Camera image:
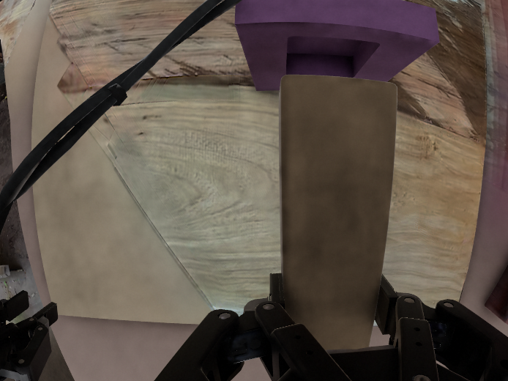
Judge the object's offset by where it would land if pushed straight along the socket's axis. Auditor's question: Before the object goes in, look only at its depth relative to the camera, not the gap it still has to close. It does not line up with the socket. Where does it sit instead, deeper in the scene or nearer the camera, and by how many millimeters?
Nearer the camera, 34.3 mm
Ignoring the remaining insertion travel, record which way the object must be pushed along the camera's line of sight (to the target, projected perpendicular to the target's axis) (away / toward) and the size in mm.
Away, 34.3 mm
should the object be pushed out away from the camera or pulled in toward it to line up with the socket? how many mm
pushed out away from the camera, 34.3 mm
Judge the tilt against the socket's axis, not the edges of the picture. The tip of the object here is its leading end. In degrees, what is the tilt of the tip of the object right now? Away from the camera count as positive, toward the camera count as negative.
-7.2°
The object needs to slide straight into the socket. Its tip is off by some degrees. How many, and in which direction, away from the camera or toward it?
7.2 degrees, toward the camera.
